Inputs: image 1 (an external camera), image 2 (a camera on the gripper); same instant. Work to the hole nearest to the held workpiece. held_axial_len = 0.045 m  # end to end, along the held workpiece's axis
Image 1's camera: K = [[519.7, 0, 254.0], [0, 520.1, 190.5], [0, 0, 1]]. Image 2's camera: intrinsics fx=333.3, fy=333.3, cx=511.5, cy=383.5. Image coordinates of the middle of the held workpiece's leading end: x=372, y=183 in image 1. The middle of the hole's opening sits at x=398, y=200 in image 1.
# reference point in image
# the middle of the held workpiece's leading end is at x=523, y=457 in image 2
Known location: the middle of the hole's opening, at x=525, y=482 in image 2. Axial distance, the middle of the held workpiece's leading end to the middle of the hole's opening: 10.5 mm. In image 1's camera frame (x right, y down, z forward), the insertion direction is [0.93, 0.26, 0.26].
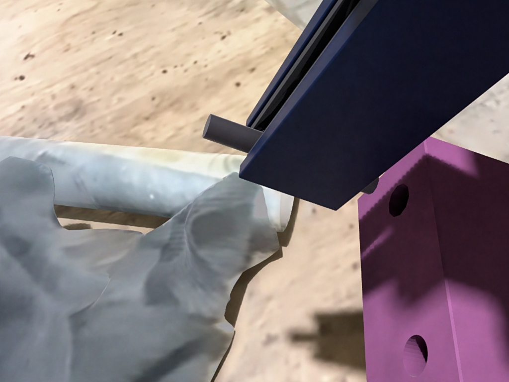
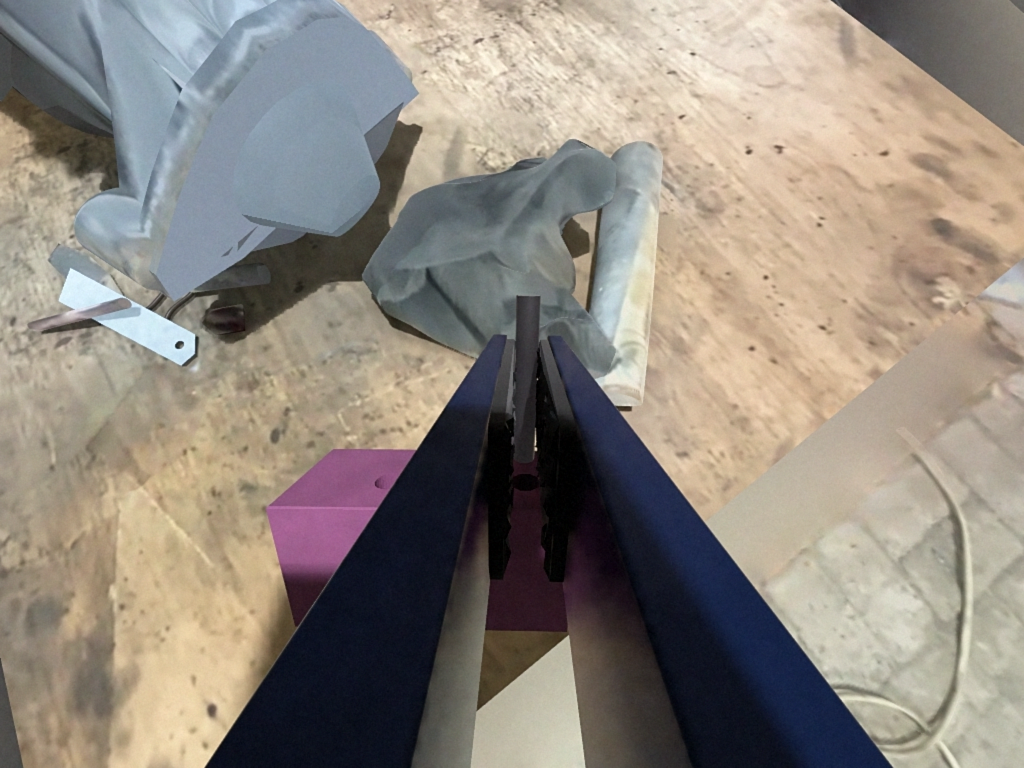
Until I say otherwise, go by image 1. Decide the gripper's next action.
Shift the held workpiece 2.2 mm toward the bottom of the picture and 3.5 mm away from the viewer. Then push it straight in.
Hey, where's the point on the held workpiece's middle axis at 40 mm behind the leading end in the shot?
x=226, y=132
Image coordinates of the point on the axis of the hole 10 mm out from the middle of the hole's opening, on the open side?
x=365, y=190
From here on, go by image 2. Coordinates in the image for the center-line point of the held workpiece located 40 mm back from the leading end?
x=527, y=316
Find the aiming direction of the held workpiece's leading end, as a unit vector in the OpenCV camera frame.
[-0.01, 0.95, 0.31]
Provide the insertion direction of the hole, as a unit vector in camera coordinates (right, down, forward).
[0.00, 0.96, 0.28]
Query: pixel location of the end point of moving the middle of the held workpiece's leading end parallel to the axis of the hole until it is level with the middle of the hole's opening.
x=523, y=489
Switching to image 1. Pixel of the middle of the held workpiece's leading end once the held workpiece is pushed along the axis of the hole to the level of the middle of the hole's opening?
x=407, y=194
